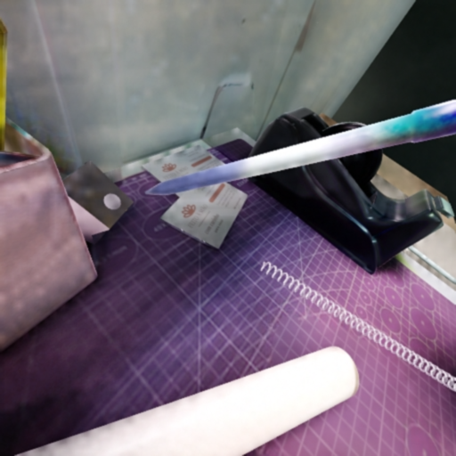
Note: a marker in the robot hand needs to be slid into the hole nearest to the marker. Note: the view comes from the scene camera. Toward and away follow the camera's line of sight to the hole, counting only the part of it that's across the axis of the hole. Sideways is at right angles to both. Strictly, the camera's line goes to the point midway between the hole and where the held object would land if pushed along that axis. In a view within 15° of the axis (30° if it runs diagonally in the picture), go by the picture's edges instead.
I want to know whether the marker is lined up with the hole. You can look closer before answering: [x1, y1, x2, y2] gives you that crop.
[90, 150, 190, 250]
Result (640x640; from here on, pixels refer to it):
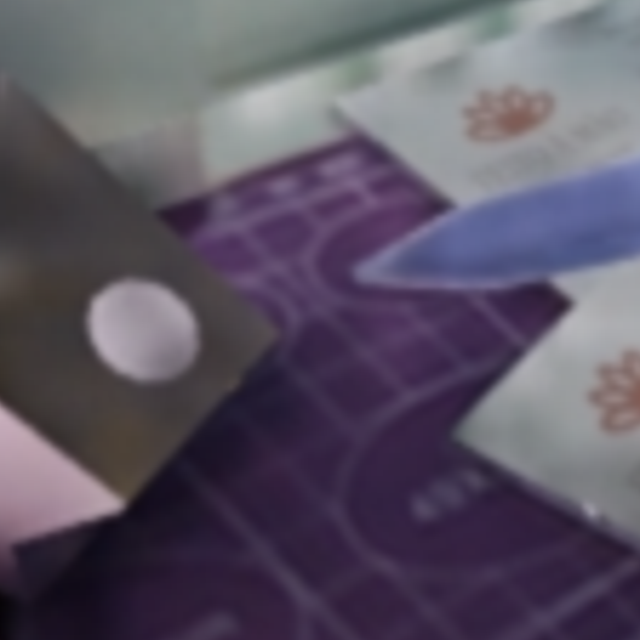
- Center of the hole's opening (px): (145, 331)
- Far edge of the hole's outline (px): (189, 311)
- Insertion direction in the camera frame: [-0.81, 0.15, 0.57]
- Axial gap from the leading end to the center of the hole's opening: 35 mm
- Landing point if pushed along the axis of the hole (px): (161, 362)
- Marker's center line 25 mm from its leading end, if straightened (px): (556, 190)
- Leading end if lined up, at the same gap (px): (343, 237)

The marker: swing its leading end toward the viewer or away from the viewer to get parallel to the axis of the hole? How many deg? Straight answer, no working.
Away, 1 deg

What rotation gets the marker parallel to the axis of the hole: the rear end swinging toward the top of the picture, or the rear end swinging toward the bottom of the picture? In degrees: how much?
Up, 6 deg

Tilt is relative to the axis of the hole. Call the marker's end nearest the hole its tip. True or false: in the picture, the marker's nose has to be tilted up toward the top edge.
False
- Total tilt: 6 deg
